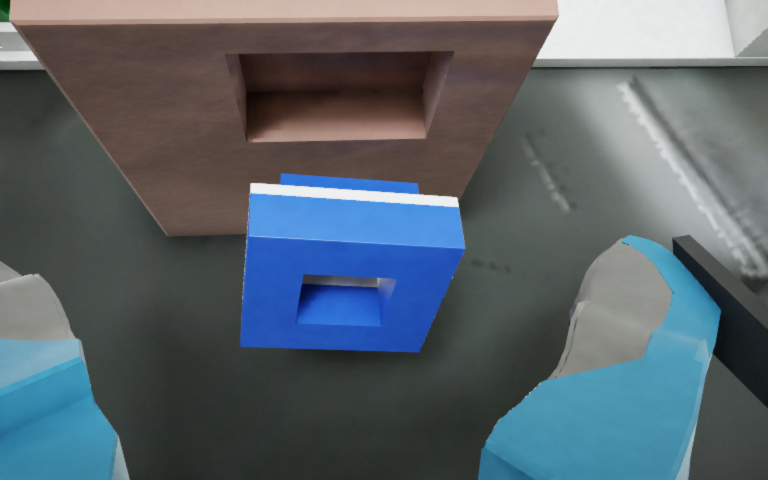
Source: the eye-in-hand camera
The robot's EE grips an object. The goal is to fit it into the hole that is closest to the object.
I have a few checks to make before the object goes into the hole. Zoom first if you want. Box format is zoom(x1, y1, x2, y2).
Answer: zoom(80, 0, 530, 450)
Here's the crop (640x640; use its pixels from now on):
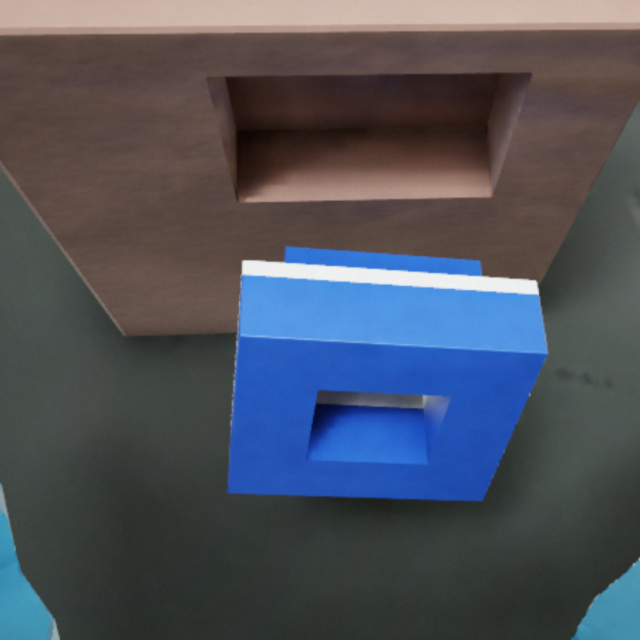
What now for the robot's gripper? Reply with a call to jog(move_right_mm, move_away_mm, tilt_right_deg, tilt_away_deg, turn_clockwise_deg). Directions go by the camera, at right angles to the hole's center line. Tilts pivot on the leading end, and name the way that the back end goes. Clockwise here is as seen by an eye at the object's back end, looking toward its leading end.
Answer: jog(0.7, -18.6, 0, 22, -7)
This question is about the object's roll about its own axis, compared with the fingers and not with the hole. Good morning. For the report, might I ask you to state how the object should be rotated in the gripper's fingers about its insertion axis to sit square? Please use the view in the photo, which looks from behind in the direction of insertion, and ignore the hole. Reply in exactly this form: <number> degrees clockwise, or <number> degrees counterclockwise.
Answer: 9.1 degrees counterclockwise
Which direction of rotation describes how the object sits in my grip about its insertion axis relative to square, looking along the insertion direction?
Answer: Clockwise
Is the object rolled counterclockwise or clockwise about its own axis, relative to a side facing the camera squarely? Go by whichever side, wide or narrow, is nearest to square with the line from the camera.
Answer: Clockwise
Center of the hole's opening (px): (368, 144)
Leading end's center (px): (371, 313)
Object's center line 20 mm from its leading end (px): (375, 413)
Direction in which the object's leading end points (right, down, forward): [-0.06, -0.80, 0.60]
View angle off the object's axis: 51.7 degrees
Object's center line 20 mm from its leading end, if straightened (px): (376, 430)
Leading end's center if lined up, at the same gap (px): (374, 278)
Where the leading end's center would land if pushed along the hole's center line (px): (366, 191)
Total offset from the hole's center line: 19 mm
